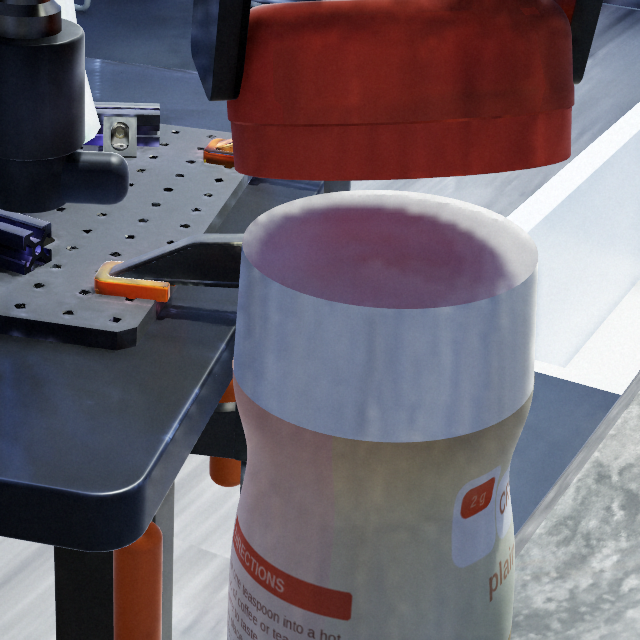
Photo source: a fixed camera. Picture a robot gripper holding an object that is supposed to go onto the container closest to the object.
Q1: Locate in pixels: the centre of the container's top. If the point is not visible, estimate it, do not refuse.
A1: (390, 242)

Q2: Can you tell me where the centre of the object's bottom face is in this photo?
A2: (401, 162)

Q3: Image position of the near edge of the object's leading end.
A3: (395, 180)

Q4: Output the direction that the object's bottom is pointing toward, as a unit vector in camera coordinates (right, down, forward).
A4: [0.04, 0.98, 0.19]

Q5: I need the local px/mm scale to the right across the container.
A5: 4.5

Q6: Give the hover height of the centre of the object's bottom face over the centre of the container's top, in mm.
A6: 19.1 mm

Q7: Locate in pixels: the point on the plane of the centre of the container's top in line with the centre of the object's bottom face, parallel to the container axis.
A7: (395, 243)

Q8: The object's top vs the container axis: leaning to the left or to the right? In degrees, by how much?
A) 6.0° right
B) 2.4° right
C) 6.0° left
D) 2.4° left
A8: C

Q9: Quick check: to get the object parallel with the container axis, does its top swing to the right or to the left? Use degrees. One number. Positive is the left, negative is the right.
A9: -6.0

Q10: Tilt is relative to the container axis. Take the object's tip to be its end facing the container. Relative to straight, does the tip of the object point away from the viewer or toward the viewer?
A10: toward
